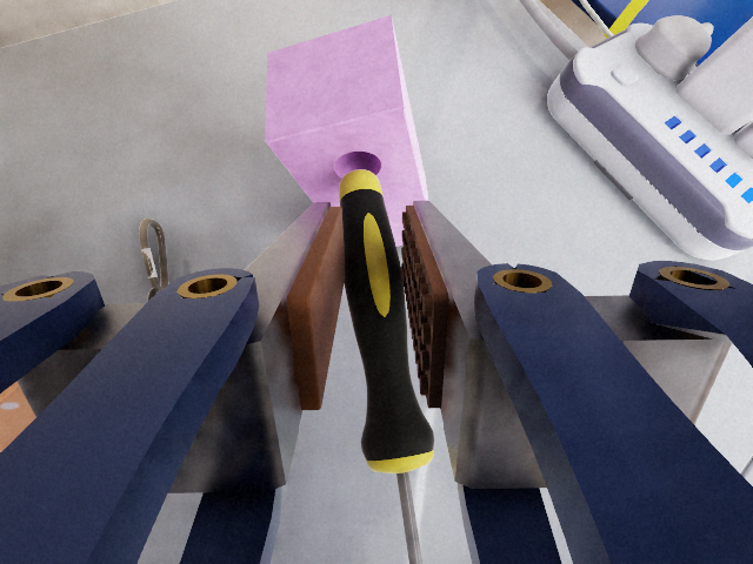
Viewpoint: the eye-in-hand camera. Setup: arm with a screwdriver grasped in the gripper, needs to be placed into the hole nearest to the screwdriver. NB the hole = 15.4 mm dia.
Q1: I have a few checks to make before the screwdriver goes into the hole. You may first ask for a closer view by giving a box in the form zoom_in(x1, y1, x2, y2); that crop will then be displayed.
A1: zoom_in(240, 140, 460, 360)
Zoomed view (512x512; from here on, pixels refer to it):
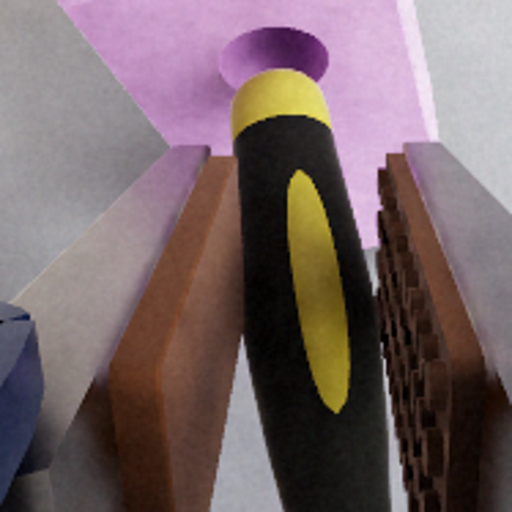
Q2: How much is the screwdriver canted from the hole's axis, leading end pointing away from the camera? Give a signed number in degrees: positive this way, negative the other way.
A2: 1
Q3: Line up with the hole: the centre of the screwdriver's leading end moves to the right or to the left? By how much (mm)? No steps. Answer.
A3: right, 0.2 mm
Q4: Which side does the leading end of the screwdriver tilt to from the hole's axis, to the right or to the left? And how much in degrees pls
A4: left, 3 degrees
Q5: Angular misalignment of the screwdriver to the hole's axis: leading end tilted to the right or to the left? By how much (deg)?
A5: left, 3 degrees
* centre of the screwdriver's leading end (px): (274, 87)
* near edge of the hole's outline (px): (271, 26)
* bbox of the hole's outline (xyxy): [218, 26, 329, 97]
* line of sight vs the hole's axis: 53 degrees
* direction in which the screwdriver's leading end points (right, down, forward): [-0.14, -0.93, 0.35]
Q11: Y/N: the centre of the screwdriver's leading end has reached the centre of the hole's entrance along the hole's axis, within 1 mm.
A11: no
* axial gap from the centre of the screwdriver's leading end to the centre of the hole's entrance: 3.9 mm
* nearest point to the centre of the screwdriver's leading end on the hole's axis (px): (276, 87)
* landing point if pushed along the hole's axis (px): (272, 63)
